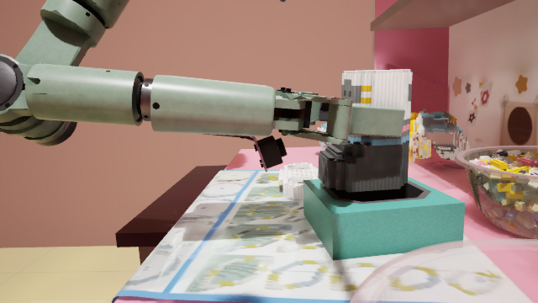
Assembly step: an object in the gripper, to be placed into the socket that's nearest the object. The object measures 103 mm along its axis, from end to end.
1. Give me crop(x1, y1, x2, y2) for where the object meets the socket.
crop(250, 50, 480, 280)
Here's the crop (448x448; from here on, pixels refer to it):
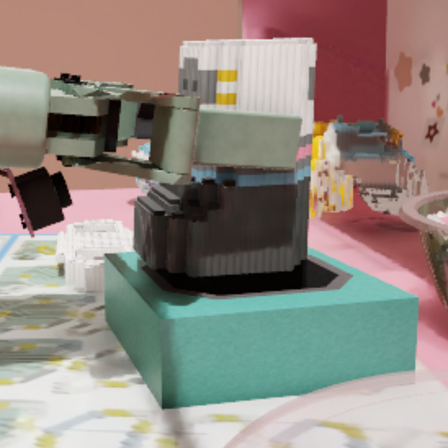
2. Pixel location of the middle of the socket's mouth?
(242, 271)
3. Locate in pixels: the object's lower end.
(216, 253)
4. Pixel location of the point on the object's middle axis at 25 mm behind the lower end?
(218, 204)
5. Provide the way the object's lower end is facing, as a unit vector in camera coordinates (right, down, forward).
[0.02, 0.97, 0.22]
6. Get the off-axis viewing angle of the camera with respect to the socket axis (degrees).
74
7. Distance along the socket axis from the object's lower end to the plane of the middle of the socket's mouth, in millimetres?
7.4 mm
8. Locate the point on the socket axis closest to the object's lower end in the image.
(242, 256)
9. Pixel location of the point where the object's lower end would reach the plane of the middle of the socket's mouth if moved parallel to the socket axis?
(216, 267)
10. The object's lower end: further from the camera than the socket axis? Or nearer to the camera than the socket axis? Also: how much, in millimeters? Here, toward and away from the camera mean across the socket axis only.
Can't tell exactly from this view: somewhere between 2.0 mm nearer and 10.0 mm further. A closer look or another angle would help.
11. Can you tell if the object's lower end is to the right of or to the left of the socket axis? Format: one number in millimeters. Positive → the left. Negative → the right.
12.2
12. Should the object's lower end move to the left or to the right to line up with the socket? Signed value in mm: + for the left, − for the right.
-12.2
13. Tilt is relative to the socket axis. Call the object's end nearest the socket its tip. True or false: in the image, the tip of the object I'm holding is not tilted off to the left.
False
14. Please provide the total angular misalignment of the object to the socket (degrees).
3
